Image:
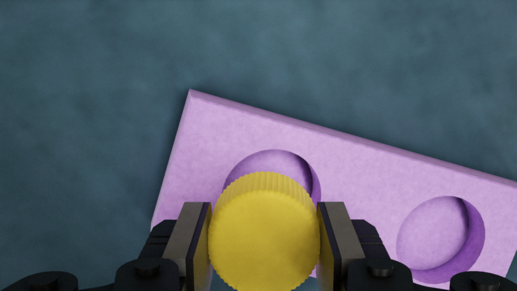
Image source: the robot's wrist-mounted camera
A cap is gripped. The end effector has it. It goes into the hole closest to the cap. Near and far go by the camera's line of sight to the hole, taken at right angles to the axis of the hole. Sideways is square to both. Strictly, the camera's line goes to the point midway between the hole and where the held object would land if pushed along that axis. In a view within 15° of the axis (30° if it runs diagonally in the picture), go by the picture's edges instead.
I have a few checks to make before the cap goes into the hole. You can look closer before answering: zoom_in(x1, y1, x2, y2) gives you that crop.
zoom_in(110, 71, 330, 291)
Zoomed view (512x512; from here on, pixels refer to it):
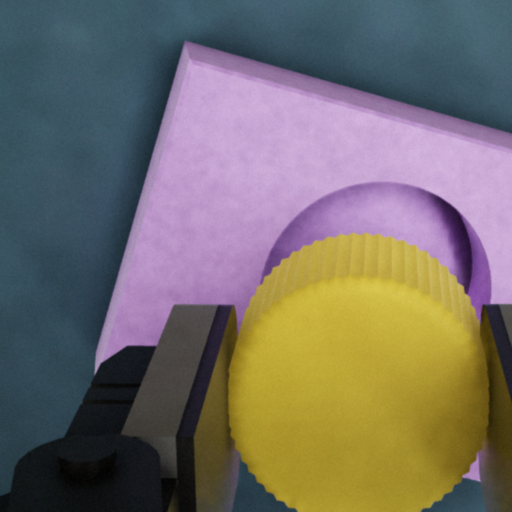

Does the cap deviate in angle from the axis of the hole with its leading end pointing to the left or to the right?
Right

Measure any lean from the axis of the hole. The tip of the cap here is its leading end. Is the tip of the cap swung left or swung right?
It's swung right.

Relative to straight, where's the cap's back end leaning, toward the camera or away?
It's leaning toward the camera.

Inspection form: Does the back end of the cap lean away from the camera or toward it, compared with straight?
The back end leans 6° toward the camera.

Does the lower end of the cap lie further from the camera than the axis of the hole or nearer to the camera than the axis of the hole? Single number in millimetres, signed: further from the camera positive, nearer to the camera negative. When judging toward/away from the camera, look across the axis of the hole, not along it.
-3

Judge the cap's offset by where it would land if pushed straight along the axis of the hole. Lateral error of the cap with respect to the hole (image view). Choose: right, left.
Left

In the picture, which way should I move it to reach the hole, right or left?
right
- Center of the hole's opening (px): (376, 296)
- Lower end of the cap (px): (360, 349)
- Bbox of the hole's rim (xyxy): [259, 181, 491, 405]
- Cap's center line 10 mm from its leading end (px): (359, 378)
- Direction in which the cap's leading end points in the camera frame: [0.03, -0.21, 0.98]
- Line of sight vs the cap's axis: 19°
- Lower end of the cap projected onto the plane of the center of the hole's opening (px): (335, 292)
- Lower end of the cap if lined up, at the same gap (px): (406, 353)
